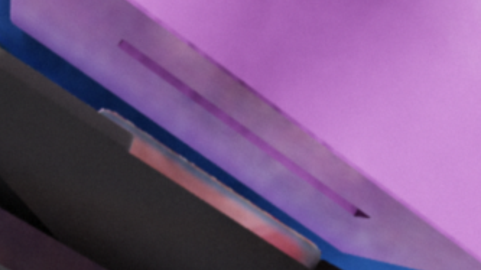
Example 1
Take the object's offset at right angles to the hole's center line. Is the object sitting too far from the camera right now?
Yes
